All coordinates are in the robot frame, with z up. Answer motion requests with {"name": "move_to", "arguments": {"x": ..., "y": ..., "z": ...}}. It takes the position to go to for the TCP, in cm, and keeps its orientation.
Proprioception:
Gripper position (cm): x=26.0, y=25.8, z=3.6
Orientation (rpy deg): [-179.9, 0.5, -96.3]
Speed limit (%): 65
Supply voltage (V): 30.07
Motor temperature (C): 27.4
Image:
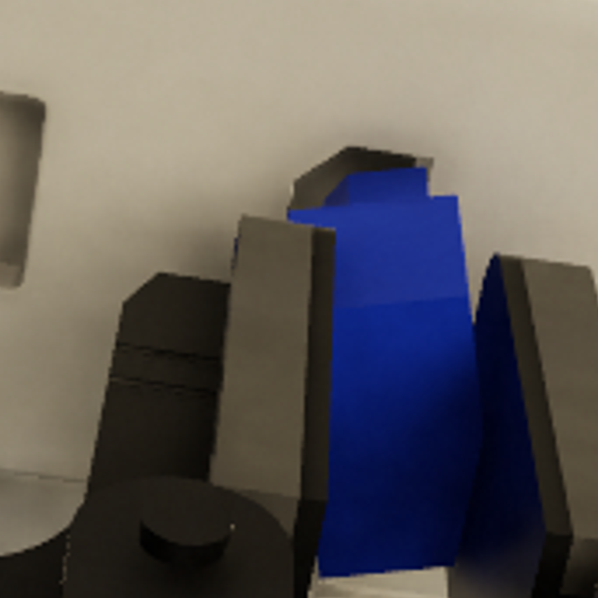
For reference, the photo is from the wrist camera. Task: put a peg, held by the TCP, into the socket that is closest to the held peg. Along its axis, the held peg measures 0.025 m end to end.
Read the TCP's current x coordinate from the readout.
26.0 cm
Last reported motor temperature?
27.4 C
